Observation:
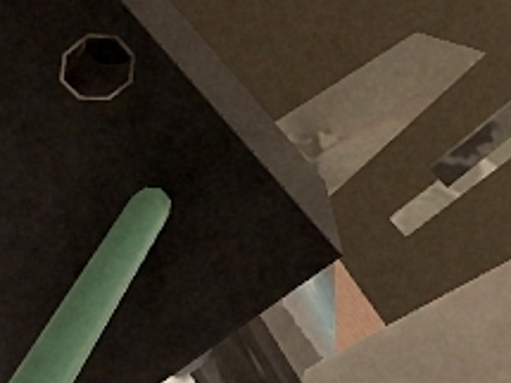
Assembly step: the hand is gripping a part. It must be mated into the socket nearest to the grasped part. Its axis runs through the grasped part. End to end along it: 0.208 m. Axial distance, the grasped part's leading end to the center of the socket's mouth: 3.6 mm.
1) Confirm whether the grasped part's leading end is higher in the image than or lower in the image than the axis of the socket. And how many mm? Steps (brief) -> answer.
Leading end at (150, 205), socket at (97, 68)
Gap along the axis ≈ 3.6 mm
Pushed straight in, it lands at (152, 197)
Its miss has a component of 125.6 px toward the bottom of the picture
Scale that way ≈ 7.81 px/mm
Offset = 125.6 / 7.81 = 16.1 mm
Answer: 16.1 mm lower
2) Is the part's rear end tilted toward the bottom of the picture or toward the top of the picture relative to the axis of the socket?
down
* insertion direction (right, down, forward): [0.23, -0.26, 0.94]
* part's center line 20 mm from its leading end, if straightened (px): (137, 259)
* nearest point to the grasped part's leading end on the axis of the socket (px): (94, 73)
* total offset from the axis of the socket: 17.7 mm
